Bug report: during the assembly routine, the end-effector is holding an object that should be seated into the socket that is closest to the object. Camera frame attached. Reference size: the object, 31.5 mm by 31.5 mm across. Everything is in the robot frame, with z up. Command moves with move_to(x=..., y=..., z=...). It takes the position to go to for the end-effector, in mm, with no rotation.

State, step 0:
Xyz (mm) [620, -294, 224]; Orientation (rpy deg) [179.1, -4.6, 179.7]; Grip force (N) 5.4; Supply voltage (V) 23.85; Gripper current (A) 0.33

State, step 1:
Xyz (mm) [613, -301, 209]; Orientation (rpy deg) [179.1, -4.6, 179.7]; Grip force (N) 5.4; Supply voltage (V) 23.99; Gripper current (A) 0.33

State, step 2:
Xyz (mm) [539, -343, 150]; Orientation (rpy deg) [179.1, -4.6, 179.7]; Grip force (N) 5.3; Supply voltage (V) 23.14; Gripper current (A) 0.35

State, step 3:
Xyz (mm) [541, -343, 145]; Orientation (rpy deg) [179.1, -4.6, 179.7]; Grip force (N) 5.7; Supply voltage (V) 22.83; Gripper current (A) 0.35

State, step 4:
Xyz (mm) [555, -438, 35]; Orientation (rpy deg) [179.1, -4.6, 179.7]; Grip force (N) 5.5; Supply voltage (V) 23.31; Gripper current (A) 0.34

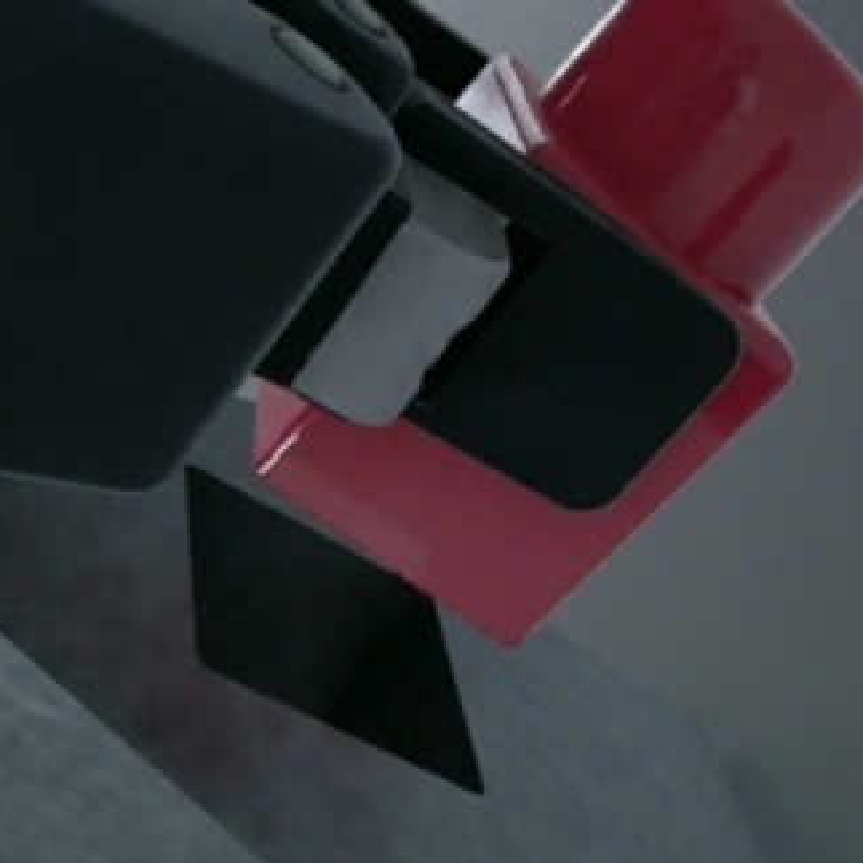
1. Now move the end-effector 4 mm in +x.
move_to(x=559, y=-438, z=35)
